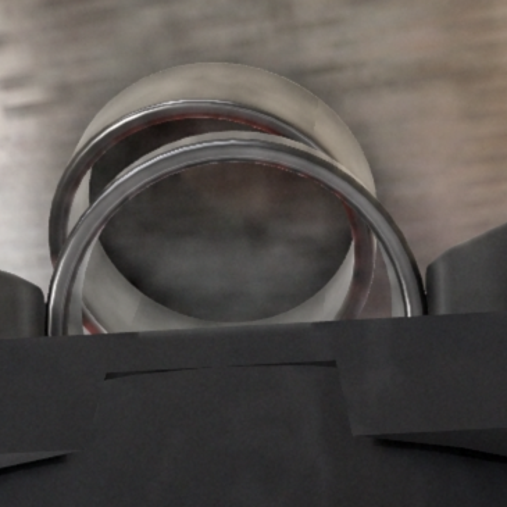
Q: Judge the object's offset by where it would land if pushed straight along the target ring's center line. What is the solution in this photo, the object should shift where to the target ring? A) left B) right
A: A
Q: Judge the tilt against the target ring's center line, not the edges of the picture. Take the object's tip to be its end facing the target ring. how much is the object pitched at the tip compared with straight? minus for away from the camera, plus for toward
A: -21°
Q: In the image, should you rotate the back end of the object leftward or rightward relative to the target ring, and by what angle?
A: Leftward, 2°
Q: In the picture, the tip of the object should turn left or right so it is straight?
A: right
